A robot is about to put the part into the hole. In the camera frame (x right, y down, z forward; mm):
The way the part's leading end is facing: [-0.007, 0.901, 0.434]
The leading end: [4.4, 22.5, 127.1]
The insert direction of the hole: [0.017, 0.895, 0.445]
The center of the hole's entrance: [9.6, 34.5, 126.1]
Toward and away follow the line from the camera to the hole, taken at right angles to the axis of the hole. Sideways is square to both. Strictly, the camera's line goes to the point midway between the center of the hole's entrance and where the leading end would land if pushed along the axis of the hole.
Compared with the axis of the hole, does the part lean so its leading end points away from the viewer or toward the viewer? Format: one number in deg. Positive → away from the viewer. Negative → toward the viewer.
-1

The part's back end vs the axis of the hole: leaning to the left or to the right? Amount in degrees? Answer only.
right, 1°

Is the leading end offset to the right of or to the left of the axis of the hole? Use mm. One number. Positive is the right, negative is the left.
-5

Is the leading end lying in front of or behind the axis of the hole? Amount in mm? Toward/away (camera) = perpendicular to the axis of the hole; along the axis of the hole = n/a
behind, 6 mm
